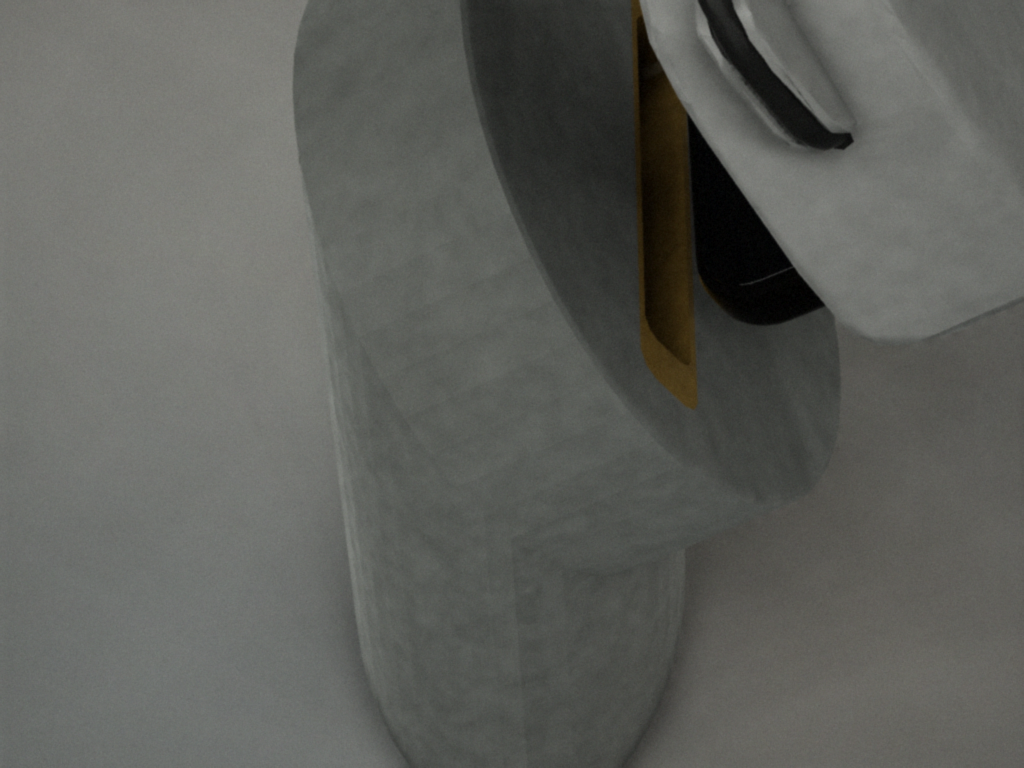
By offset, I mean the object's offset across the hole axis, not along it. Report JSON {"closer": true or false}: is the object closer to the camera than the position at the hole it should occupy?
{"closer": false}
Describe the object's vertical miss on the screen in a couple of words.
Too far down
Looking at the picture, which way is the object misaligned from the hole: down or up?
Down
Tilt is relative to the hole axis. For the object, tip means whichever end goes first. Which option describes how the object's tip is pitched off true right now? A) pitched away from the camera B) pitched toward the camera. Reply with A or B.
B
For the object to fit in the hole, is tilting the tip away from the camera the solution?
Yes
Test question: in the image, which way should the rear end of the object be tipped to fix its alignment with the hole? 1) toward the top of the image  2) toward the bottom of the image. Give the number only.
1
